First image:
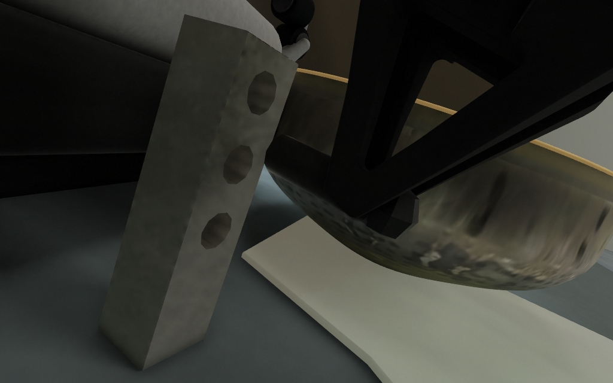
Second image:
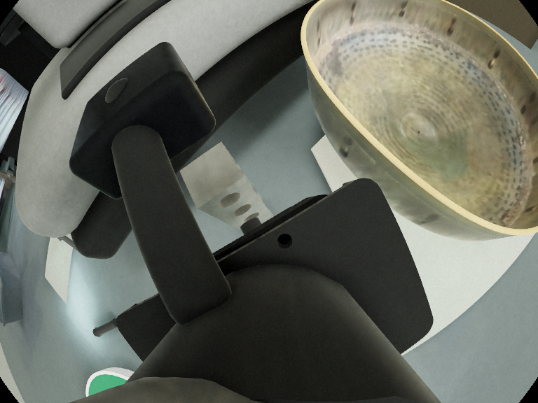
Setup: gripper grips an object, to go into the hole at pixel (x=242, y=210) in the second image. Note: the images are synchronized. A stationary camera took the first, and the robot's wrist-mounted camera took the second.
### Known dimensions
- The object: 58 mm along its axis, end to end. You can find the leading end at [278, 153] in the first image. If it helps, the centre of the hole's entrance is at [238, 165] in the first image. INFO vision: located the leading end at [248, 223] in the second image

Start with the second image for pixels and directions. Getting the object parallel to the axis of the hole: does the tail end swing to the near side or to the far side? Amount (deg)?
2.6° to the near side
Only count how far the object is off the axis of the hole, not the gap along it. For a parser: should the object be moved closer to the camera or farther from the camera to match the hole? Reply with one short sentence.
It should be moved farther from the camera.
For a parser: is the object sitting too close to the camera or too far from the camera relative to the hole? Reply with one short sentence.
It is too close to the camera.
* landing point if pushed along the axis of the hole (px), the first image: [248, 139]
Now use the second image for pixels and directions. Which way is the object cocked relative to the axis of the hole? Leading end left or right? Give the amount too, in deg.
1.1° right
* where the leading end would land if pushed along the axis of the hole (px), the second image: [239, 206]
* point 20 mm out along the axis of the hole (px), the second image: [254, 230]
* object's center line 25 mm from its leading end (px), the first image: [330, 179]
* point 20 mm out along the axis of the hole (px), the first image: [276, 183]
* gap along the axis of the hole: 15.6 mm
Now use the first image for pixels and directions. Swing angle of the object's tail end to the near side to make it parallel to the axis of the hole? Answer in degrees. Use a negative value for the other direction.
-1.0
